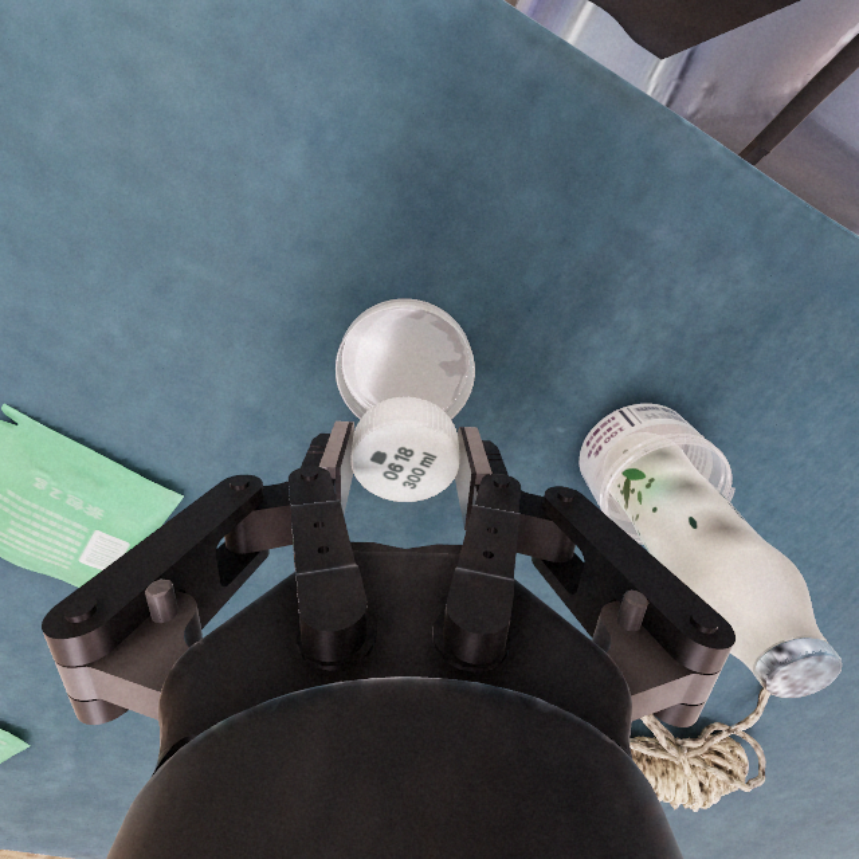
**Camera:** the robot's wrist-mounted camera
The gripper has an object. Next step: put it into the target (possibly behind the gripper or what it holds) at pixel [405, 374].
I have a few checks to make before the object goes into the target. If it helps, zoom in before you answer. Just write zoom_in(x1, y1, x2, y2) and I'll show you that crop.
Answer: zoom_in(230, 240, 560, 570)
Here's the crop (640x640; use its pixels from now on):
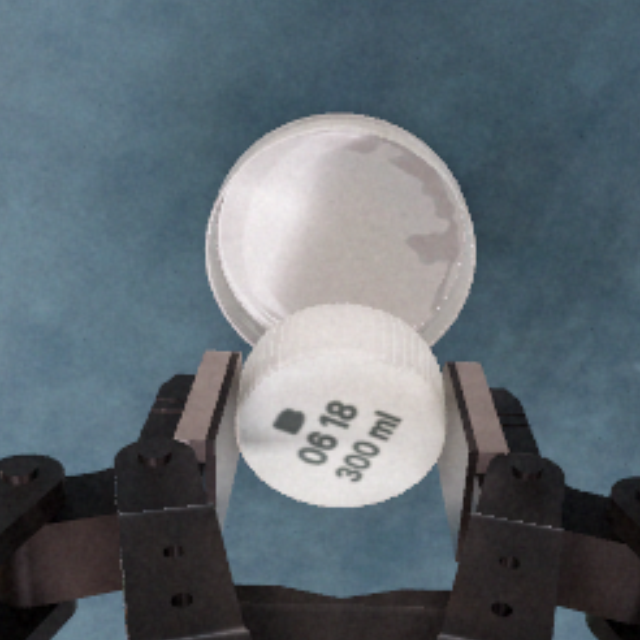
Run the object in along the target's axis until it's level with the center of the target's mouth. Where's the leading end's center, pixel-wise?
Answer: (343, 323)
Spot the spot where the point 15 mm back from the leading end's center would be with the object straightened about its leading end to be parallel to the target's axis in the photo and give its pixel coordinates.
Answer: (341, 420)
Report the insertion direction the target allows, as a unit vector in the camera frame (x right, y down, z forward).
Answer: [-0.04, -0.48, 0.87]
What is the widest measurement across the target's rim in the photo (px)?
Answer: 262 px
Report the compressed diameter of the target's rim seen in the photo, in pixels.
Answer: 243 px
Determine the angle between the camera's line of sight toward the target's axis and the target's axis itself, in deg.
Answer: 22 degrees
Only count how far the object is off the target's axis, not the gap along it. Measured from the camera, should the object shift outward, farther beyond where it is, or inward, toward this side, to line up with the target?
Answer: Inward
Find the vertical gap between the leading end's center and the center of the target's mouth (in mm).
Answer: 26.7 mm
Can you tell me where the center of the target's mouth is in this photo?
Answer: (341, 260)
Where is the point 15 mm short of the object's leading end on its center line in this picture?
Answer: (340, 430)
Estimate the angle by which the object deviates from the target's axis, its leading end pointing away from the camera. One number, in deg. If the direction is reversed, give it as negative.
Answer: -9
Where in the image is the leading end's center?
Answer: (342, 380)
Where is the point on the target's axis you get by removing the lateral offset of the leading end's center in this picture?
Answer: (340, 312)
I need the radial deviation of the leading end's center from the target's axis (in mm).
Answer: 15.4 mm
